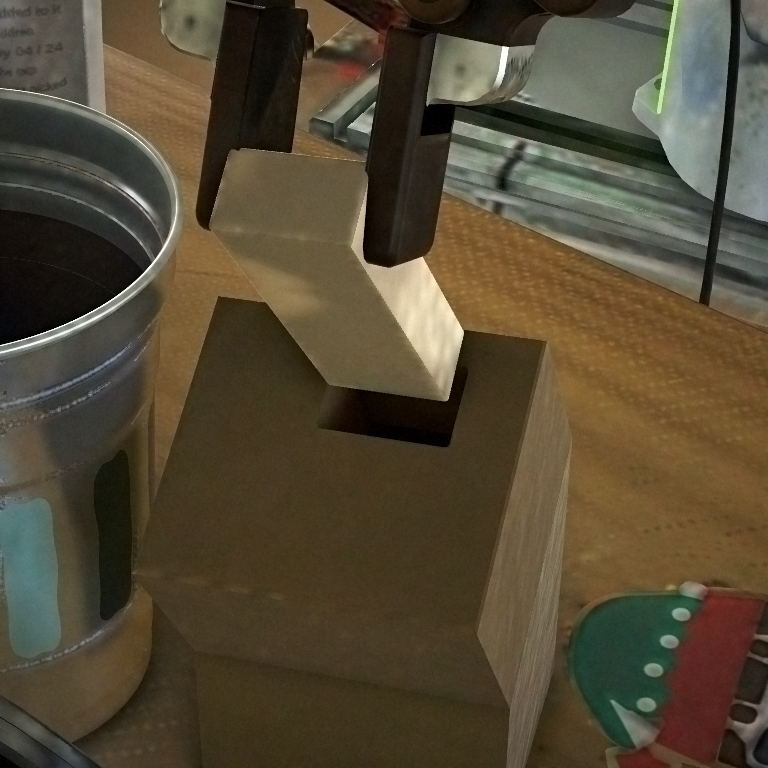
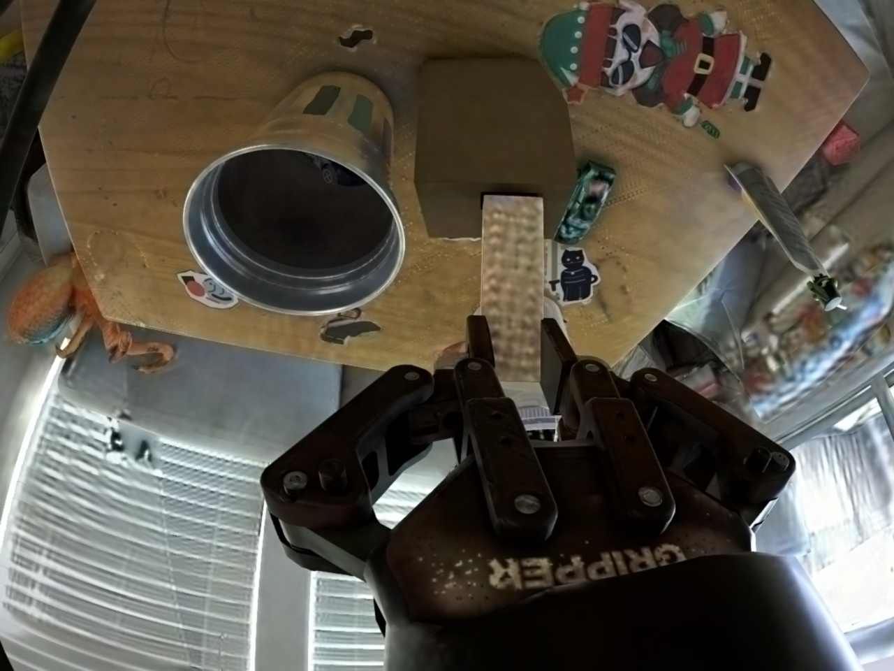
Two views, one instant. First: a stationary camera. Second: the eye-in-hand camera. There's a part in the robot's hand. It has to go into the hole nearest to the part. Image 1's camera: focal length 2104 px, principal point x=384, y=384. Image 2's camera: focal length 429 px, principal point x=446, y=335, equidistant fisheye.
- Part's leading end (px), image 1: x=396, y=358
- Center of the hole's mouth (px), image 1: x=392, y=397
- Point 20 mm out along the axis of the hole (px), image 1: x=372, y=350
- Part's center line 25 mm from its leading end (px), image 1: x=364, y=310
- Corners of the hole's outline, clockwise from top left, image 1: x=337, y=348, x=469, y=367, x=449, y=448, x=314, y=427
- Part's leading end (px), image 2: x=511, y=201
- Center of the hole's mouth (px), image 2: x=510, y=201
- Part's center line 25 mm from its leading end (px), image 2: x=511, y=258
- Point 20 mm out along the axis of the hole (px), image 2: x=512, y=243
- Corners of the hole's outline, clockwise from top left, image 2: x=480, y=191, x=543, y=193, x=538, y=210, x=480, y=209
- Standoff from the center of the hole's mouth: 0.004 m
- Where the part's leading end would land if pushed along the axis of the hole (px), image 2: x=511, y=194
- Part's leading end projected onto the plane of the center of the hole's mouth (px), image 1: x=399, y=366

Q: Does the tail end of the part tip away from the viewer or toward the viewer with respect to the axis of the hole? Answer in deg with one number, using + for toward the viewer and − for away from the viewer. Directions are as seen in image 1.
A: 5.0

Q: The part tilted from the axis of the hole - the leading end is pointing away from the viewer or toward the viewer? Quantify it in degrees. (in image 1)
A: 5.0° away

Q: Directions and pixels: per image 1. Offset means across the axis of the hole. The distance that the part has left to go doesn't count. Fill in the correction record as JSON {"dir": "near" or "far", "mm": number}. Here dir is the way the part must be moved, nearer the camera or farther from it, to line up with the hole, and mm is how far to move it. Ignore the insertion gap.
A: {"dir": "near", "mm": 6}

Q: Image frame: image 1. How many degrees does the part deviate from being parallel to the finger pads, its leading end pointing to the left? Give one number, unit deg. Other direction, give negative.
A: -0.6

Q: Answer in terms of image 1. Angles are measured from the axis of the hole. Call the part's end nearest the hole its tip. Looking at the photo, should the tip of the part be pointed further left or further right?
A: It should be pointed further left.

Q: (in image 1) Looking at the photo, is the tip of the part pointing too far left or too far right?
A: It's pointing too far right.

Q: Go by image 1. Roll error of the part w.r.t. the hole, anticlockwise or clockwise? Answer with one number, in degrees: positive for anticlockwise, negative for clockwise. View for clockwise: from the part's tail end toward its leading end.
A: -0.2

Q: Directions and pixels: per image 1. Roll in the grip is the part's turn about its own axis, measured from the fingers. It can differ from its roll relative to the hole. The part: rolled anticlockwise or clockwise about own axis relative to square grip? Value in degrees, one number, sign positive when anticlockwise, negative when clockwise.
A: 5.3

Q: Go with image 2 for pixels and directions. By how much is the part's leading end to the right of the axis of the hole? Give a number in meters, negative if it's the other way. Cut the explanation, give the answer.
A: 0.000
